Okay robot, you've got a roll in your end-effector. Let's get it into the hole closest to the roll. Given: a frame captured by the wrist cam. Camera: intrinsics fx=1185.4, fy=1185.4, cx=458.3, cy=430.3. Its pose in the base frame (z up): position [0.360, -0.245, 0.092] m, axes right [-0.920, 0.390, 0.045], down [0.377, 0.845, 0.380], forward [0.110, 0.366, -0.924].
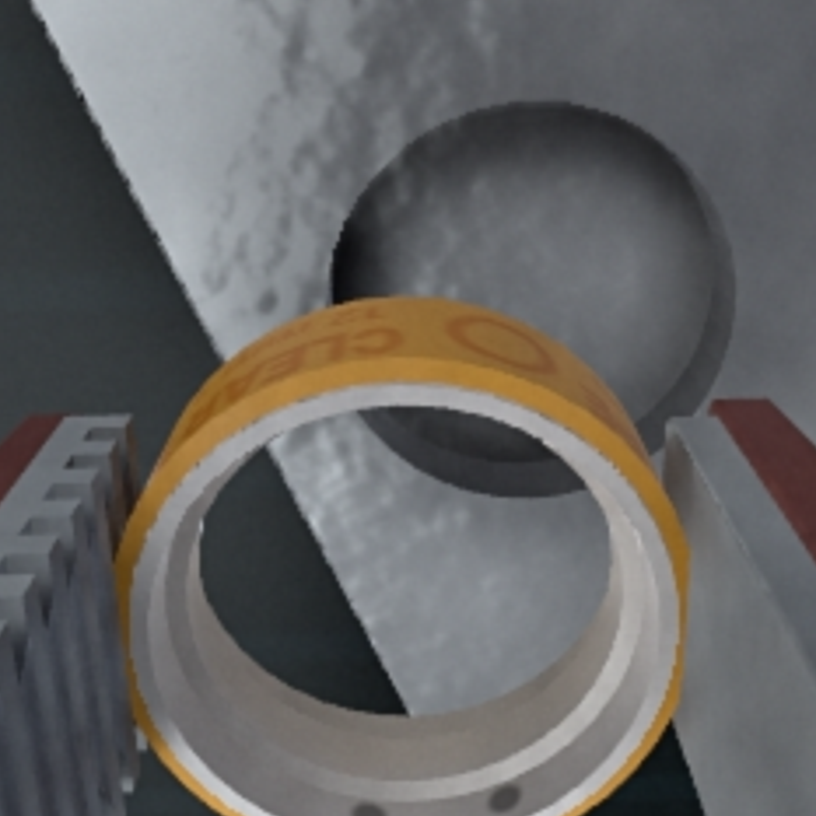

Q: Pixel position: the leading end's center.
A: (406, 536)
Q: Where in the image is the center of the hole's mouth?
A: (532, 312)
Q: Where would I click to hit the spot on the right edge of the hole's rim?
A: (736, 279)
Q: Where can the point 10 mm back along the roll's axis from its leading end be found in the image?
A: (406, 611)
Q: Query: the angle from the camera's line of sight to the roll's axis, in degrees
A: 27°
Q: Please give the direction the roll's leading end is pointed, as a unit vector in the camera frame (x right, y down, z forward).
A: [-0.04, -0.38, 0.93]
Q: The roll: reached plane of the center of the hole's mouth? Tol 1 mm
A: No
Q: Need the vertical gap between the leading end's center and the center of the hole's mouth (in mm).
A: 26 mm
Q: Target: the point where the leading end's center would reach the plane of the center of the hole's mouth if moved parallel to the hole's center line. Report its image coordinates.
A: (405, 399)
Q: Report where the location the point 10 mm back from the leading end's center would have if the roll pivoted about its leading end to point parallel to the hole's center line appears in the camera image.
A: (407, 611)
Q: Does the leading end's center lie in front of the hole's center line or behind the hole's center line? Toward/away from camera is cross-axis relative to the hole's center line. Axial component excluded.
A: Behind
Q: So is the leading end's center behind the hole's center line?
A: Yes
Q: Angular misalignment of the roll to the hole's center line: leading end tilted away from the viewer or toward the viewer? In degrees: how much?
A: 0°
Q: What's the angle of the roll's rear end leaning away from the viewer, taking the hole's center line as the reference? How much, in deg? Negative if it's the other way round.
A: 0
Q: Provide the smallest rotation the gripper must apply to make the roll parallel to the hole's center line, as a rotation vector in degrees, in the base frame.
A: [0, 0, 0]
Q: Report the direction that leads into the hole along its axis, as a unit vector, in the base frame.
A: [0.00, 0.00, -1.00]
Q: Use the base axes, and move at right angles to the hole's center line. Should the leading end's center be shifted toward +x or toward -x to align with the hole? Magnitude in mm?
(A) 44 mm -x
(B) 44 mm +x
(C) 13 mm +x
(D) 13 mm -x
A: D
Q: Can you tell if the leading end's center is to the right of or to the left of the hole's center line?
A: Left
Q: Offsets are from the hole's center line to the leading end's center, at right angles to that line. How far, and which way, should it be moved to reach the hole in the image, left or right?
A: 12 mm right
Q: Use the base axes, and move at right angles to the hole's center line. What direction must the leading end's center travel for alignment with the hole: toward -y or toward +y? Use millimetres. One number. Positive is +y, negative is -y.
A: -3
